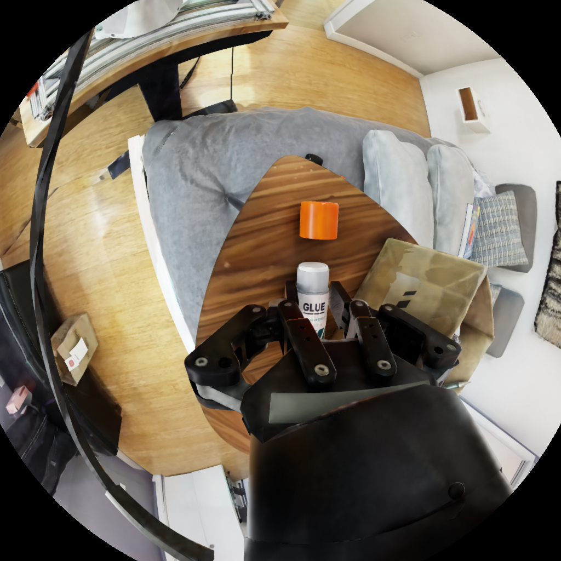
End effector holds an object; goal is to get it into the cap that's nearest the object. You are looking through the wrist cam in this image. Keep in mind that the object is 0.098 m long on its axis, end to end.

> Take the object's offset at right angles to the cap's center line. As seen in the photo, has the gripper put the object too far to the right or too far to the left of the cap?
It has put it too far to the left.
